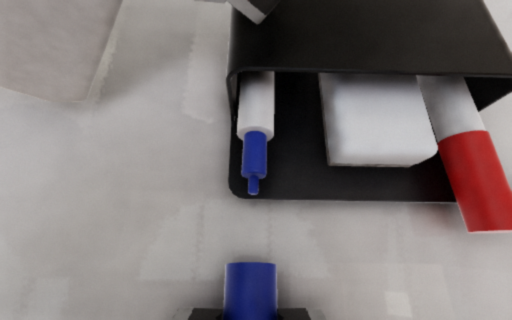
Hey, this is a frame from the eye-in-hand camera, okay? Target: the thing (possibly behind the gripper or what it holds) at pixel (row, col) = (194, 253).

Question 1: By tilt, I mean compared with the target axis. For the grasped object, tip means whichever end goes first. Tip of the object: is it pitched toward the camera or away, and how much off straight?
Away, 9°
